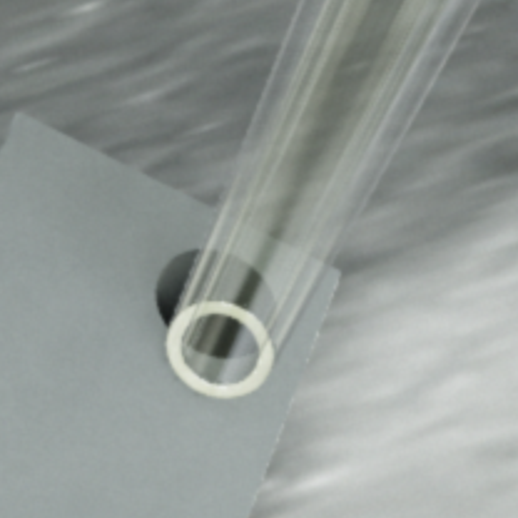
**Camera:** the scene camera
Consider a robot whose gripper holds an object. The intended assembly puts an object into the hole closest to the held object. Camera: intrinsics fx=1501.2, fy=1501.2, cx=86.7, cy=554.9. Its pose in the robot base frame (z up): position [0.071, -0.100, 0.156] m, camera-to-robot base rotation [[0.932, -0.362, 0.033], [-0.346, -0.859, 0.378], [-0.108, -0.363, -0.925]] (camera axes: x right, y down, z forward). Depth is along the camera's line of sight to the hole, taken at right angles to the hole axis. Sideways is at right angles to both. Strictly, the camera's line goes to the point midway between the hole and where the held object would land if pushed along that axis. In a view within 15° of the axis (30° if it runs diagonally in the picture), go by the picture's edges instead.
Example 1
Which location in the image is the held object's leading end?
[219, 350]
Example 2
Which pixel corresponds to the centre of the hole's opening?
[216, 302]
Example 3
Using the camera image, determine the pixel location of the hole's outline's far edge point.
[243, 260]
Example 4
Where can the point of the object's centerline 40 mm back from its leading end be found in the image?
[353, 71]
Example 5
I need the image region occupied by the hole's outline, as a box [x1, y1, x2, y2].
[155, 248, 277, 358]
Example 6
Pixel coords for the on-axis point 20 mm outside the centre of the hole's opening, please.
[295, 172]
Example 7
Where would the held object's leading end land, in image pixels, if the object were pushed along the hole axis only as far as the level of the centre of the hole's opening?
[216, 354]
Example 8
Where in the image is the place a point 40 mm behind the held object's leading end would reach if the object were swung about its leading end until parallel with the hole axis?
[408, 52]
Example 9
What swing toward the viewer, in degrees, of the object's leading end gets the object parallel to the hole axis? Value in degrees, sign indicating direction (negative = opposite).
6
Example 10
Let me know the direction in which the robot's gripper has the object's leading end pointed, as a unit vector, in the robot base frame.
[-0.23, 0.10, -0.97]
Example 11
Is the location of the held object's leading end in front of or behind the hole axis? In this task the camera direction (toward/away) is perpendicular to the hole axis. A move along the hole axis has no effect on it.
in front
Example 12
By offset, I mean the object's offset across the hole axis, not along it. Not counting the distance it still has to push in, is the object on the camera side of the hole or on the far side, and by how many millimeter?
On the camera side, 5 mm.
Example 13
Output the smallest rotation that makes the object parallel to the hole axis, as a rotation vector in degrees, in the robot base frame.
[-1, 7, 1]
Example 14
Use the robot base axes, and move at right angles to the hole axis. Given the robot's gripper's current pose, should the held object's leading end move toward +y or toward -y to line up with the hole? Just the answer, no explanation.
+y
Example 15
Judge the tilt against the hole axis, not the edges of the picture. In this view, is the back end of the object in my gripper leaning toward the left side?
Yes
